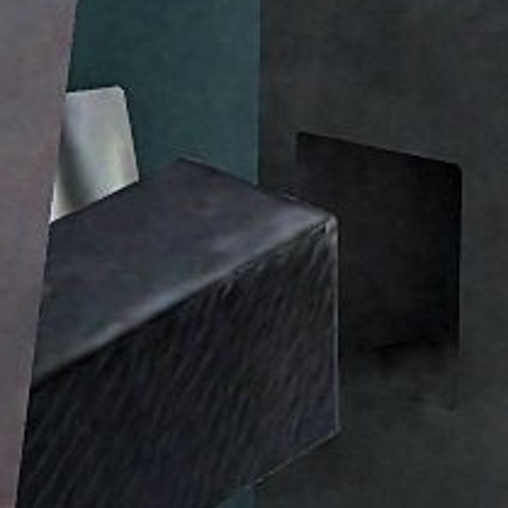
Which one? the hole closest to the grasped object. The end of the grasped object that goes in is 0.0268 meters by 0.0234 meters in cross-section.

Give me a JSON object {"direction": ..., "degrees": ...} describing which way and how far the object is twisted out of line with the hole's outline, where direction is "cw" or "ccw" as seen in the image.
{"direction": "cw", "degrees": 10}

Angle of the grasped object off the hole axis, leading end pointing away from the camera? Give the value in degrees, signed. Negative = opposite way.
-5

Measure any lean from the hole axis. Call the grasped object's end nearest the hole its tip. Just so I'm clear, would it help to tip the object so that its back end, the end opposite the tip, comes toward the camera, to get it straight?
Yes
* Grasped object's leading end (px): (265, 291)
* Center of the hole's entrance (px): (375, 270)
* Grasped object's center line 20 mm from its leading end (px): (135, 363)
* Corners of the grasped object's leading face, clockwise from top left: (189, 150), (339, 214), (341, 433), (195, 366)
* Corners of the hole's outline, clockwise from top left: (295, 129), (462, 165), (457, 412), (292, 371)
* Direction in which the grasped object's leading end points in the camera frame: [0.62, -0.37, 0.69]
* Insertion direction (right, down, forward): [0.61, -0.16, 0.77]
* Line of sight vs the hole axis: 43 deg
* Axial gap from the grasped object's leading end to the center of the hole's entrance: 17.7 mm
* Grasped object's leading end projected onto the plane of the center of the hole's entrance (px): (376, 264)
